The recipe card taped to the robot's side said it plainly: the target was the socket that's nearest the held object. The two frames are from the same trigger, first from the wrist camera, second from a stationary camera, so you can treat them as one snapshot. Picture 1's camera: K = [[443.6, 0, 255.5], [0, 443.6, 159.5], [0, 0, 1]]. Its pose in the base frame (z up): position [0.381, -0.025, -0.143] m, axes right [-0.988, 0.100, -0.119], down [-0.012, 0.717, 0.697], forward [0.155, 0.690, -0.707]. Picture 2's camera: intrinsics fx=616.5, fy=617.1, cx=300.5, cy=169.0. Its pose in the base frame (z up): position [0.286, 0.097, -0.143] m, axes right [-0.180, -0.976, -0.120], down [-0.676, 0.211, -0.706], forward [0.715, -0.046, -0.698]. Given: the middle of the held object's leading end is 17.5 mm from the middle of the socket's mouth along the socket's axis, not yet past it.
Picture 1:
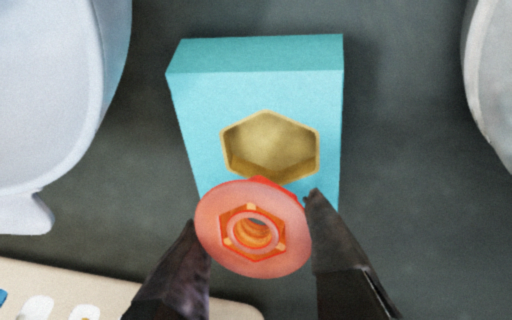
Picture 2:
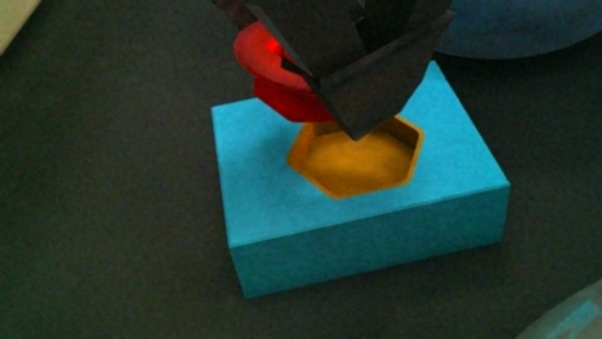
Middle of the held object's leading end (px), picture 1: (261, 209)
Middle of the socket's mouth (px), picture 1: (270, 151)
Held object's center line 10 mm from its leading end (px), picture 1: (253, 229)
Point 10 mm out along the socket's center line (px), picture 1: (267, 173)
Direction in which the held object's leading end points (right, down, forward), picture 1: [0.22, -0.50, 0.84]
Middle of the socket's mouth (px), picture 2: (355, 146)
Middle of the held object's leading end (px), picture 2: (310, 95)
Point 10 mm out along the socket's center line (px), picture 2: (352, 116)
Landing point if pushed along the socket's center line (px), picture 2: (318, 149)
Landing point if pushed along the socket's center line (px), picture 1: (266, 171)
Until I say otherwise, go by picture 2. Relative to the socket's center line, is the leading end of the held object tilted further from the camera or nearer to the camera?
Nearer
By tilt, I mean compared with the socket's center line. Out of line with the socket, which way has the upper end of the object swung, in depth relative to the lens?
Away from the lens
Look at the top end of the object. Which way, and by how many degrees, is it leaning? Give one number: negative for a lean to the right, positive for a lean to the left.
-13.3°
